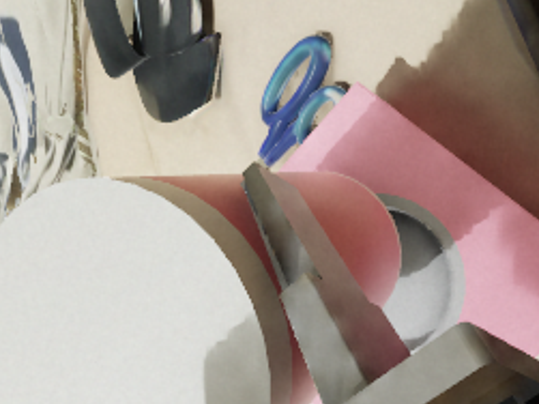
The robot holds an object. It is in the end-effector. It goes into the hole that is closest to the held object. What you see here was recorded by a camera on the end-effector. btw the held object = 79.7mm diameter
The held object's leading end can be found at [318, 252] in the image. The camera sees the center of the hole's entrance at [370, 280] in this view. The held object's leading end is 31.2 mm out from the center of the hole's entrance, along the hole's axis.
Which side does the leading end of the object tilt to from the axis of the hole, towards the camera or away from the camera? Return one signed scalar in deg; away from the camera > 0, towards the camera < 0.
5
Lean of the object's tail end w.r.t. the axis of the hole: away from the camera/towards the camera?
Towards
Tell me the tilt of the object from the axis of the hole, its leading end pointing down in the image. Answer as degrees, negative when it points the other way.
-14
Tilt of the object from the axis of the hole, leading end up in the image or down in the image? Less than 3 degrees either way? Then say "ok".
Up
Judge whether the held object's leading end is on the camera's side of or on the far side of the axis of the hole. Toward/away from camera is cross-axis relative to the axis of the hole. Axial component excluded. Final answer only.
Far side
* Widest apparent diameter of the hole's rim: 156 px
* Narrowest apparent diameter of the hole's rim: 152 px
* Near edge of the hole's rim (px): [449, 302]
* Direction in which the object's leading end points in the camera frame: [0.39, -0.07, 0.92]
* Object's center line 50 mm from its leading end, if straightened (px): [278, 239]
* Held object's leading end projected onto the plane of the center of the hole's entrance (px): [337, 258]
